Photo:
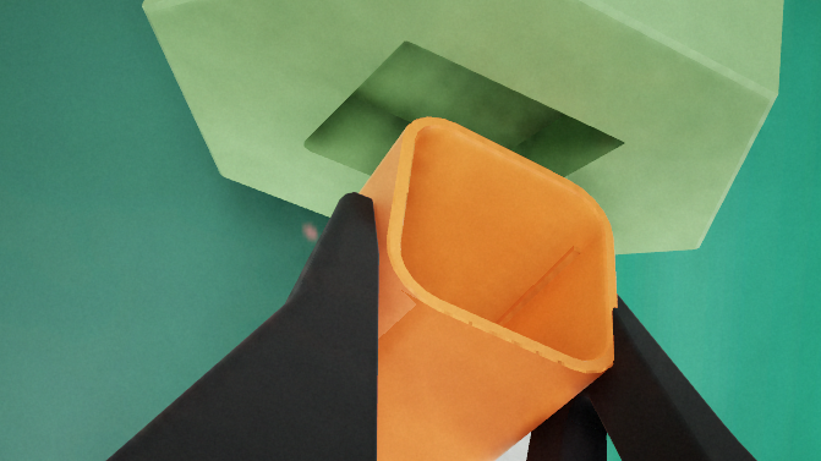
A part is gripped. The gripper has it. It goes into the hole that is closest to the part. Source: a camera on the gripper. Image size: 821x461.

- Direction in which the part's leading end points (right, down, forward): [0.07, -0.70, 0.71]
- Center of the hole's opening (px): (451, 144)
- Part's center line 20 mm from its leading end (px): (438, 335)

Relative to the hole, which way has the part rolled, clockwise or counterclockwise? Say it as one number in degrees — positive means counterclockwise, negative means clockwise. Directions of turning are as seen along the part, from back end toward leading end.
1

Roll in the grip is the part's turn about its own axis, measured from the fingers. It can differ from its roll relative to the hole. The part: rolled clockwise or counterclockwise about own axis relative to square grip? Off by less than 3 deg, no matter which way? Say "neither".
Clockwise
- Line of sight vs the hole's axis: 61 deg
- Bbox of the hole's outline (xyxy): [297, 39, 626, 222]
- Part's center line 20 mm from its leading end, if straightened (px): (422, 360)
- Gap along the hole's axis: 10 mm

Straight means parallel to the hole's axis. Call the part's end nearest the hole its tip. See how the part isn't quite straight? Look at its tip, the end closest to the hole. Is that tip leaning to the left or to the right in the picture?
Left

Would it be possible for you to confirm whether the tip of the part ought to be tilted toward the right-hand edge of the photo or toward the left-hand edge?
It ought to be tilted toward the right-hand edge.

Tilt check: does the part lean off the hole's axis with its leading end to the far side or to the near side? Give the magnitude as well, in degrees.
22 deg to the far side

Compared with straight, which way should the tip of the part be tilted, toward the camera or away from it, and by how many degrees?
Toward the camera, 22°

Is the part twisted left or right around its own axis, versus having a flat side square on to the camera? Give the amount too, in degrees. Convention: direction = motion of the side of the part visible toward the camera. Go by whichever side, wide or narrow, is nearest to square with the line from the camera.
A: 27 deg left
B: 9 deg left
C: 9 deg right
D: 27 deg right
D

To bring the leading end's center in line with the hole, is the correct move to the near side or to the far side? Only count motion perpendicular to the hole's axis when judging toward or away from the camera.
Near side

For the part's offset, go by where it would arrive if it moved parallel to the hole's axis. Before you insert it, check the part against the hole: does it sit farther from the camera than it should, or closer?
Farther
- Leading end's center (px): (448, 228)
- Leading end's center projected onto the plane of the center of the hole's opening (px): (460, 167)
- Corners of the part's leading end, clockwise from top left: (429, 107), (595, 190), (463, 327), (315, 262)
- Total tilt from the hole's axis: 22 deg
